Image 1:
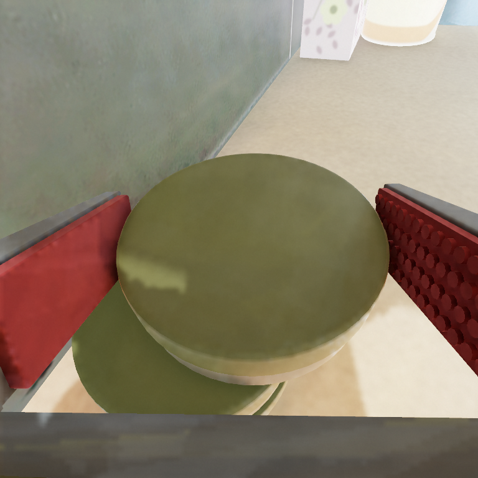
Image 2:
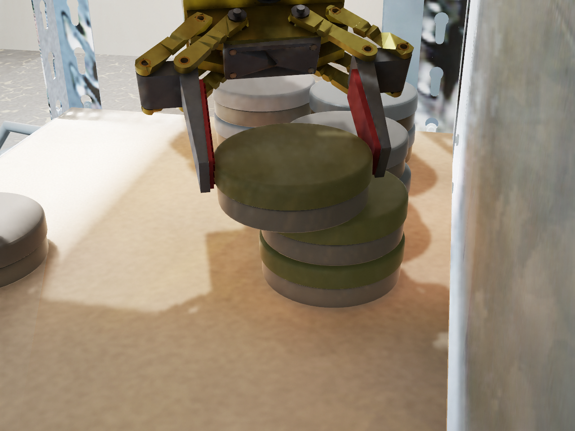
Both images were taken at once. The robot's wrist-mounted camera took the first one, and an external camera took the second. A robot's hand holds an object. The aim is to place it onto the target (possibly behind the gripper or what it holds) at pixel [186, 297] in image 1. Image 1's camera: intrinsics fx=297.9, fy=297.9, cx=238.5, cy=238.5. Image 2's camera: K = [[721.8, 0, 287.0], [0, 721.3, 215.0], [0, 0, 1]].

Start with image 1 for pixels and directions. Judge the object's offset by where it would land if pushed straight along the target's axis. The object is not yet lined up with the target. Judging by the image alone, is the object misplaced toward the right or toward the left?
Toward the right

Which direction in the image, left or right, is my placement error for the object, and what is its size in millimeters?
Right, 24.1 mm

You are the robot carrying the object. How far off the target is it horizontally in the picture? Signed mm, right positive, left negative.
+24.1 mm

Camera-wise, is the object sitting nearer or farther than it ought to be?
farther

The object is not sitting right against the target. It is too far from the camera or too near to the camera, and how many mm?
Too far from the camera, by 3.1 mm.
